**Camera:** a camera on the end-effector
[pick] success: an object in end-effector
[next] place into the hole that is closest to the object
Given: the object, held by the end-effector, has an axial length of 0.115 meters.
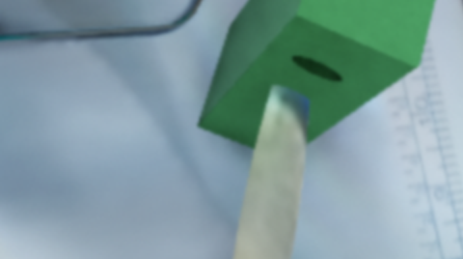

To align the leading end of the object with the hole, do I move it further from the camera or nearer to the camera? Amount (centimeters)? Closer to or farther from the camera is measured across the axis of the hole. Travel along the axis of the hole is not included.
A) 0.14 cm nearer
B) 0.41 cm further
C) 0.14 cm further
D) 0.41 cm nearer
B

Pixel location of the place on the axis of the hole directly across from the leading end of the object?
(306, 107)

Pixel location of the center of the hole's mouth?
(317, 68)

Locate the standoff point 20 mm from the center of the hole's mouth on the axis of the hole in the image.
(295, 146)

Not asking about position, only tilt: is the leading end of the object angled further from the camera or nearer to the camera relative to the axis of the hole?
Further

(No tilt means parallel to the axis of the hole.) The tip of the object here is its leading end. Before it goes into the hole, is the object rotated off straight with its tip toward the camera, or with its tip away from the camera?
It's rotated with its tip away from the camera.

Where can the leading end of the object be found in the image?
(291, 95)

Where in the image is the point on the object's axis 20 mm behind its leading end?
(277, 170)

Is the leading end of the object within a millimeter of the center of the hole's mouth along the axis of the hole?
No

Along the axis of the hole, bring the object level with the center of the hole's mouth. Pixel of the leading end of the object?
(302, 56)

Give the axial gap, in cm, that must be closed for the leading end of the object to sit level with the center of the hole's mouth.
1.01 cm
